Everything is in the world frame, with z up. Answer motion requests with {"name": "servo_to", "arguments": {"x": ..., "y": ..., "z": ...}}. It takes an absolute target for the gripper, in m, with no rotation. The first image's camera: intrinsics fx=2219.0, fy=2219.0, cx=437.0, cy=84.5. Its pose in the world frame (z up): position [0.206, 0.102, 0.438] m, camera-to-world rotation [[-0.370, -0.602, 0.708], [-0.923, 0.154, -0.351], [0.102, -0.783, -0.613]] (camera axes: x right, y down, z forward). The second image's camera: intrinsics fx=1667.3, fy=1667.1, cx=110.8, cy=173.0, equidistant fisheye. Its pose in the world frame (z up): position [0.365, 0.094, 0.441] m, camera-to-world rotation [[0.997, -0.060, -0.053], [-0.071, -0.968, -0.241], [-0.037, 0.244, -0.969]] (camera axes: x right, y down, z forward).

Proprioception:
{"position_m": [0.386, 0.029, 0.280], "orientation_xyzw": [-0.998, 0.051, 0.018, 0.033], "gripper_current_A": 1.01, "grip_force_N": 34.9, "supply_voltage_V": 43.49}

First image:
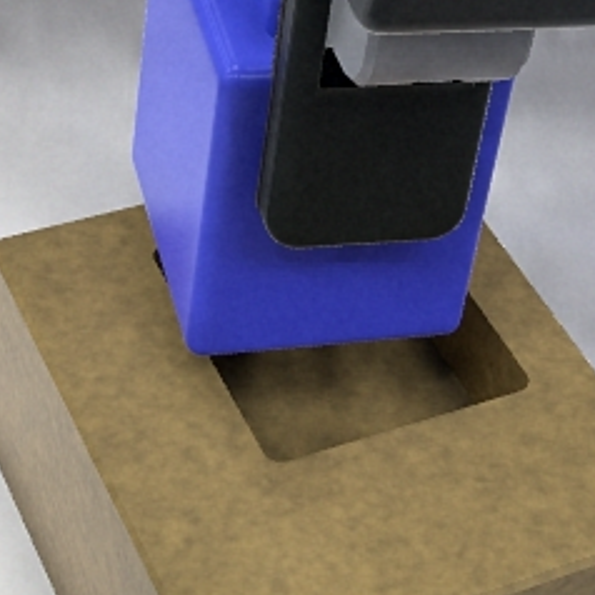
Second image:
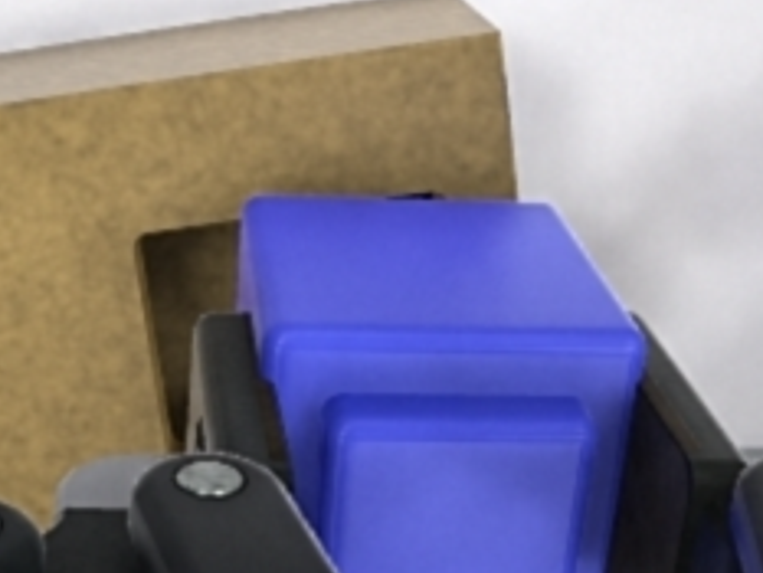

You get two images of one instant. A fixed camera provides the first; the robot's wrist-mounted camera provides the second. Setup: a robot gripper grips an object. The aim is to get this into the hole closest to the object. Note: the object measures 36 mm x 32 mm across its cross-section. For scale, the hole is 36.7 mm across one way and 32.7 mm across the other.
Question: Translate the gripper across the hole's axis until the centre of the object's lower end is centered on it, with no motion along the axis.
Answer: {"name": "servo_to", "arguments": {"x": 0.376, "y": 0.026, "z": 0.280}}

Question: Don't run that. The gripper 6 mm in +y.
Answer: {"name": "servo_to", "arguments": {"x": 0.386, "y": 0.035, "z": 0.280}}
